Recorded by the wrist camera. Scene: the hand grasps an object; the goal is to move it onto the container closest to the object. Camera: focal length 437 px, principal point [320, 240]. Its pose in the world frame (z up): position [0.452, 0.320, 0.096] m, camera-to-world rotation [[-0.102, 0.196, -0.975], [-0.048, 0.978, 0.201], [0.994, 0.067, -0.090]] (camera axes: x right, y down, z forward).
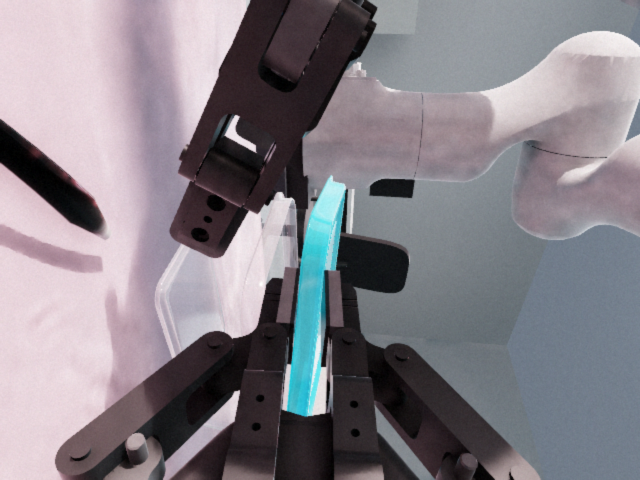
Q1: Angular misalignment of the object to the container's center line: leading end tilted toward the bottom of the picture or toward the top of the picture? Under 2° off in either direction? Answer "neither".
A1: up

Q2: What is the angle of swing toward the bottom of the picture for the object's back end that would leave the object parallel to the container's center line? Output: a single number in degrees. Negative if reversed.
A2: -4

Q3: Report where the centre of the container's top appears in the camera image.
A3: [285, 322]

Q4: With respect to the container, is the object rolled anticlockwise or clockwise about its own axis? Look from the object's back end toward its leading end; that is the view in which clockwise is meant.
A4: clockwise

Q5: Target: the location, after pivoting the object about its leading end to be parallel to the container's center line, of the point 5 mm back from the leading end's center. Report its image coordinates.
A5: [316, 310]

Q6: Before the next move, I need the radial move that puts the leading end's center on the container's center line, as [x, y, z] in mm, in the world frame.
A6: [-1.9, 10.2, 0.0]

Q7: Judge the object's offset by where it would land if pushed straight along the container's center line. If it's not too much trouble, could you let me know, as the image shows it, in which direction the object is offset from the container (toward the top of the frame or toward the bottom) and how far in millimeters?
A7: Toward the top of the frame, 9 mm

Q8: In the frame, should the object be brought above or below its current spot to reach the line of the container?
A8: Below

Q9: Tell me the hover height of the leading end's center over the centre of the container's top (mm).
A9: 14

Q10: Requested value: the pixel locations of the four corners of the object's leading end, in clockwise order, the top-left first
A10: [332, 170], [311, 355], [280, 477], [304, 226]

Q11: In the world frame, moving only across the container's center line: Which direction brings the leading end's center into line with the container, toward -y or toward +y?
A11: +y

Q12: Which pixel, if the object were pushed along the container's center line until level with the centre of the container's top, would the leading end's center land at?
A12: [285, 308]

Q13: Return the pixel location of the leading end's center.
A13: [308, 309]

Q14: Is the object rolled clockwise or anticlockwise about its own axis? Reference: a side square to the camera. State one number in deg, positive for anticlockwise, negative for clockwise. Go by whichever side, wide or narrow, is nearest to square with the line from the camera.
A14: +31

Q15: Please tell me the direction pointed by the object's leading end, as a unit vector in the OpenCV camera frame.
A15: [-0.99, -0.14, 0.09]

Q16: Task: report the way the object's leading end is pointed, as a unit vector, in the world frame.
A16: [-0.01, -0.08, -1.00]

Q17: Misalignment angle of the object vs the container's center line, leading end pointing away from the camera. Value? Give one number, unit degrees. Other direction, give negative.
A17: -1

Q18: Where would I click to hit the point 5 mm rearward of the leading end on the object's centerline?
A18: [316, 311]

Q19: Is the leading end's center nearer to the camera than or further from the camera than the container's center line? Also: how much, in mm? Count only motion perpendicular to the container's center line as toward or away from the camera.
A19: Unclear from this view: probably between 18 mm nearer and 1 mm nearer. A closer look or another angle would help.
